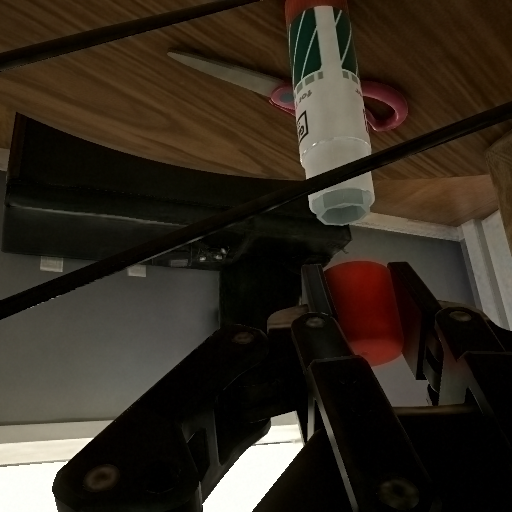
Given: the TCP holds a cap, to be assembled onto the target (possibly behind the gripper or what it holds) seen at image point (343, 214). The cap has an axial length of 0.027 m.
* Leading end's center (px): (352, 281)
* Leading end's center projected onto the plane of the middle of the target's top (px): (344, 216)
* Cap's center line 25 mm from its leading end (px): (364, 349)
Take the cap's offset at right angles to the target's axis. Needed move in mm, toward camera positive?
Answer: 1.7 mm
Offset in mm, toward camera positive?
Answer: -1.7 mm
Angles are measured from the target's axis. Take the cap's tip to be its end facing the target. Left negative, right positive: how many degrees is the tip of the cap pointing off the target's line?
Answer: -1.5°
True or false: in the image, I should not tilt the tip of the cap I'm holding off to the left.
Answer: True
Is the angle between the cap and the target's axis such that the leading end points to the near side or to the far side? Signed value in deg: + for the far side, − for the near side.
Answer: 13.6
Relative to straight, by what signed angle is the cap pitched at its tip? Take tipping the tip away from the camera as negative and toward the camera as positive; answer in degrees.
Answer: -13.6°
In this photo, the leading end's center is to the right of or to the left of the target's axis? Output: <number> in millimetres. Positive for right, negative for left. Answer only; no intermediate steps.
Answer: 0.2
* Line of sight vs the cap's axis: 59.2°
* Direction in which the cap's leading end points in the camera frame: [-0.03, -0.82, 0.57]
